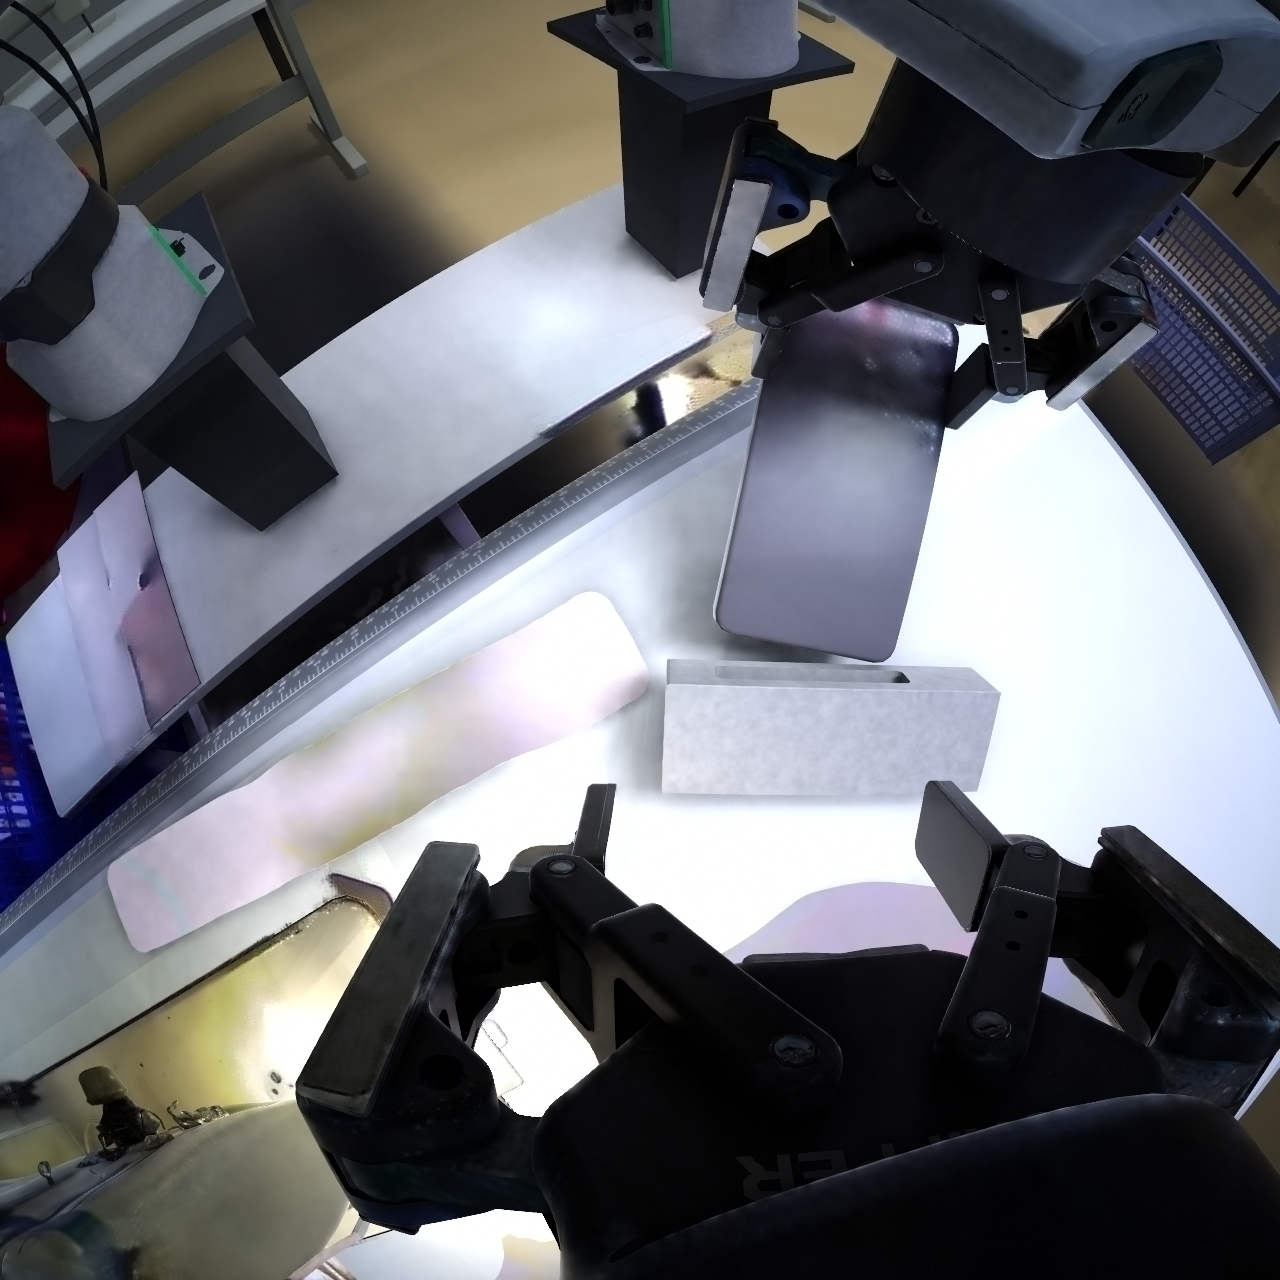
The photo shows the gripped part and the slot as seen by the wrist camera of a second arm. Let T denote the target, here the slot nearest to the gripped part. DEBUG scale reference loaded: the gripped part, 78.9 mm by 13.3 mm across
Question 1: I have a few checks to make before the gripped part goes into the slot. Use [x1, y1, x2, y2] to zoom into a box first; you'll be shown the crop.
[460, 210, 1030, 780]
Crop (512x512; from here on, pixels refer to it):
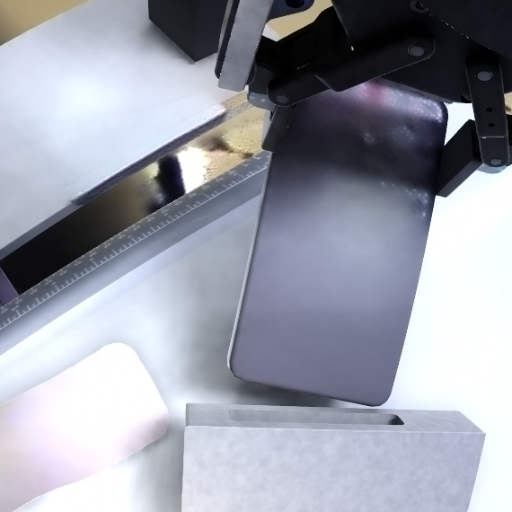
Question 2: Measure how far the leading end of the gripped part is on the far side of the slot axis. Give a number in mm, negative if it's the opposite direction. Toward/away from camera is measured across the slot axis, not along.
14
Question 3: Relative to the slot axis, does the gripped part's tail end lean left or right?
Right
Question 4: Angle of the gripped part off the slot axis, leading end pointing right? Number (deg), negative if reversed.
-8
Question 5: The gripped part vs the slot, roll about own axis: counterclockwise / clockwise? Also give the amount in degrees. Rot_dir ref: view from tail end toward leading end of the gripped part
Counterclockwise, 1 degree
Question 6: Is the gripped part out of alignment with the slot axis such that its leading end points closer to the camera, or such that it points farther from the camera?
Closer
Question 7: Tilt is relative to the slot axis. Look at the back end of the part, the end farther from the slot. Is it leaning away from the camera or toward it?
Away
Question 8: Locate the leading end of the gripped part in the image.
(306, 392)
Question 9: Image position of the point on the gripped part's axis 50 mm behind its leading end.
(331, 286)
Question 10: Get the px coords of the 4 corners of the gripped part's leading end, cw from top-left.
(230, 374), (372, 402), (381, 409), (233, 380)
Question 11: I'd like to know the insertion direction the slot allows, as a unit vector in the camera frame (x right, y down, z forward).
[-0.02, 0.95, 0.31]
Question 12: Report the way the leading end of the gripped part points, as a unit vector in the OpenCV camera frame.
[-0.19, 0.96, 0.22]
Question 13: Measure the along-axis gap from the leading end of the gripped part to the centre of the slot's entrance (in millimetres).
7 mm
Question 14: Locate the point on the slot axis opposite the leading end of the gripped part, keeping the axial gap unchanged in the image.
(319, 402)
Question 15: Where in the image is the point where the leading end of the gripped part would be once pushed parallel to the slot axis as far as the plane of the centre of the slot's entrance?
(305, 406)
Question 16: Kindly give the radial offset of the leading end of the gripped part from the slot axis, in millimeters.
15 mm
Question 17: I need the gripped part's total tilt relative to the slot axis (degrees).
11 degrees
